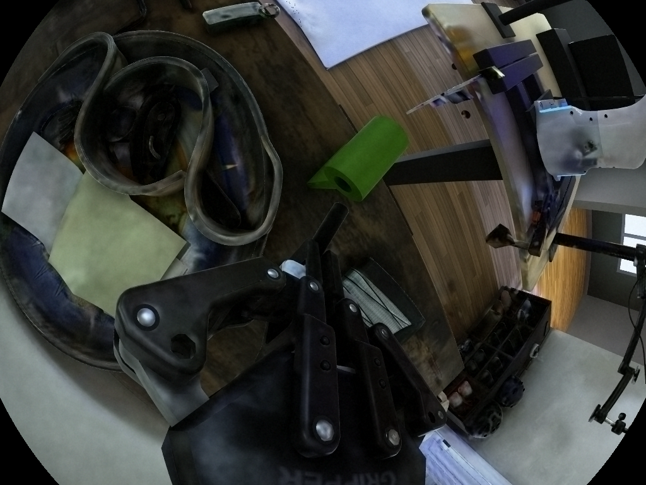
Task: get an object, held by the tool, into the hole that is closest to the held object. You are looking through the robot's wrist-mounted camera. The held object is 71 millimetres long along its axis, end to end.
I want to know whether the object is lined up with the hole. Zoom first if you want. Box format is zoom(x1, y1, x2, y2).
zoom(270, 140, 400, 270)
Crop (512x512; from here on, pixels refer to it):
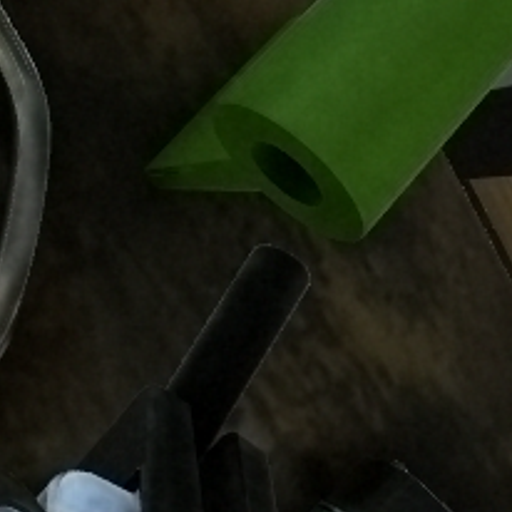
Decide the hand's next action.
Tilt the object's tail end 9° left, pivoting on its leading end. Shift the object 8.7 mm left and 3.7 mm farther from the camera. Then push it straight in.
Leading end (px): (286,257)
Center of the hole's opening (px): (285,174)
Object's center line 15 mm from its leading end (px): (234,340)
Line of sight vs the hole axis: 71°
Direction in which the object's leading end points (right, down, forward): [0.53, -0.85, 0.07]
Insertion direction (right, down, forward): [0.65, -0.75, 0.10]
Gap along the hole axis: 11.2 mm
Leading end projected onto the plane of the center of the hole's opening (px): (332,205)
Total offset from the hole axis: 9.4 mm
